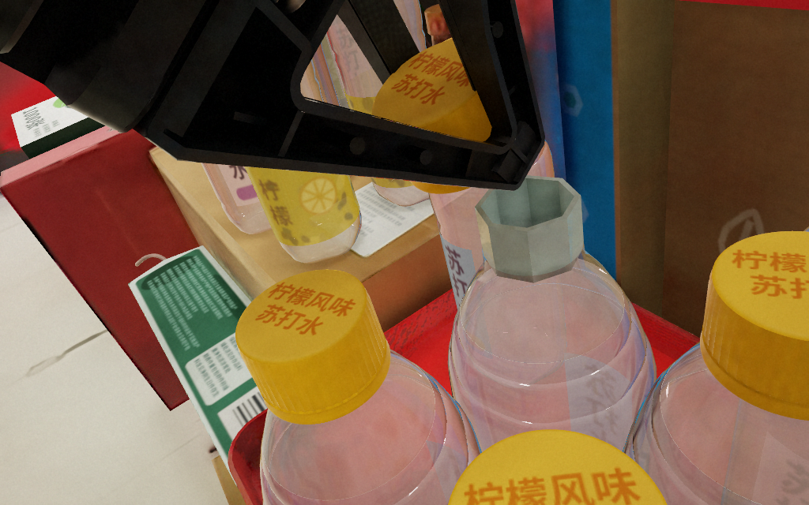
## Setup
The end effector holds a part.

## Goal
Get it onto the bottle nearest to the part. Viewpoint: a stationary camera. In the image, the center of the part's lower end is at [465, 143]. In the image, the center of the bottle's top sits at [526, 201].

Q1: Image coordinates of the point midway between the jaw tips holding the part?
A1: [468, 141]
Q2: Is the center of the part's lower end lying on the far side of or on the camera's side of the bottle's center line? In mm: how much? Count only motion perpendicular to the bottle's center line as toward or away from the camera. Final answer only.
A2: 0 mm
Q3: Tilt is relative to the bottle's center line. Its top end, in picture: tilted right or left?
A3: left
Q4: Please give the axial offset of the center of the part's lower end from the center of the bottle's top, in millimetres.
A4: 18 mm
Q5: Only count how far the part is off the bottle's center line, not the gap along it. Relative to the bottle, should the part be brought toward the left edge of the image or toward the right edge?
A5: It should be brought toward the right edge.
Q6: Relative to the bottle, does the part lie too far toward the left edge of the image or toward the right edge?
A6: It lies too far toward the left edge.
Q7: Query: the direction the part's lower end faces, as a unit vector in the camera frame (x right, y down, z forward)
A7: [0.47, 0.60, 0.65]
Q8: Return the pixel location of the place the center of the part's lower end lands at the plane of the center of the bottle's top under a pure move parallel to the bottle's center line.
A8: [477, 209]
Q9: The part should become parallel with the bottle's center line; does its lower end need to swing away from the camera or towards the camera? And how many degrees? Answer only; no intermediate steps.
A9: towards, 11°
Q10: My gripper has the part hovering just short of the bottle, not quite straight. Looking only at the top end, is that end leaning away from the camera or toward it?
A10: Toward the camera.
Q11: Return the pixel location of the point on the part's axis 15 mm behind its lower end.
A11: [438, 94]
